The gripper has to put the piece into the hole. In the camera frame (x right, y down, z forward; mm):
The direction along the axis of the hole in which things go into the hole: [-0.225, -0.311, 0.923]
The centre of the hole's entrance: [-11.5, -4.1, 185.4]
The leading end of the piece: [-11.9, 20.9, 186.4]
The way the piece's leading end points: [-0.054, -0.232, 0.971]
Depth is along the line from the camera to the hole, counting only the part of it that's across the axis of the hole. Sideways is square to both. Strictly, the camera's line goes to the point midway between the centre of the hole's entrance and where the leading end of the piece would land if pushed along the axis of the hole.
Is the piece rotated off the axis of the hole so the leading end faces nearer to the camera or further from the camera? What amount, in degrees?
9° further

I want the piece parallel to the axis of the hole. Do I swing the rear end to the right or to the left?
Right

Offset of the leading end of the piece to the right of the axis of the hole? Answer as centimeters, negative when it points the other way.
-1.10

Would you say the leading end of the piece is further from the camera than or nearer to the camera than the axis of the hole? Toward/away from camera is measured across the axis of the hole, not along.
Further
